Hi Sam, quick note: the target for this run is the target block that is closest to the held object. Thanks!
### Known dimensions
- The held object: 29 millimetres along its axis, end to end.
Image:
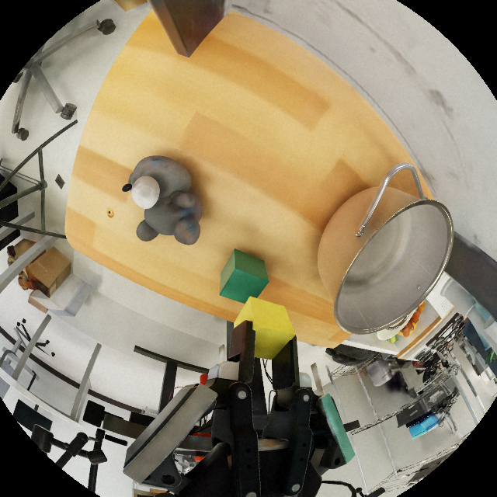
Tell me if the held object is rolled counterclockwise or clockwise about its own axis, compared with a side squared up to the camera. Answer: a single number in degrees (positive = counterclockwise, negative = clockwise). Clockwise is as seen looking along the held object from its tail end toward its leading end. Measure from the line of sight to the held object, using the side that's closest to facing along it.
-35.8

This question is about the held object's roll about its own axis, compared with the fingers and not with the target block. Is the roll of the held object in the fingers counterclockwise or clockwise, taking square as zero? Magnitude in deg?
2.4° counterclockwise

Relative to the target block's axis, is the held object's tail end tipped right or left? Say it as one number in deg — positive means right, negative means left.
+2.3

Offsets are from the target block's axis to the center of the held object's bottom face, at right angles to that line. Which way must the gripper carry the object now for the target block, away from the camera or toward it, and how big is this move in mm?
Toward the camera, 13 mm.

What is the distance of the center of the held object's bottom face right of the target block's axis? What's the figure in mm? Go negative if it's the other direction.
+9

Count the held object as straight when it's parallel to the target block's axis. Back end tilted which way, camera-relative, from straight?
Toward the camera.

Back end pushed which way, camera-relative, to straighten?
Away from the camera.

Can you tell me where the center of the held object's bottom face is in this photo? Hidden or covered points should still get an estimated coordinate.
(258, 315)

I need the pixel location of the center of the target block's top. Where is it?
(243, 288)

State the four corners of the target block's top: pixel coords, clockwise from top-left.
(235, 268), (270, 281), (251, 306), (218, 295)

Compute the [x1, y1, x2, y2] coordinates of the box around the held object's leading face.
[233, 295, 284, 331]

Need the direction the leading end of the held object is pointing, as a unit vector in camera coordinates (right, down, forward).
[-0.10, -0.40, 0.91]

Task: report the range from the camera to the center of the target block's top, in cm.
15.4 cm

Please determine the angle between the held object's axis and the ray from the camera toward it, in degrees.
43.7

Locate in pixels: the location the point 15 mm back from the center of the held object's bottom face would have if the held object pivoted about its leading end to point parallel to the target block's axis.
(261, 331)

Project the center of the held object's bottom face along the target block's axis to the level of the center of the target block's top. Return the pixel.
(256, 299)
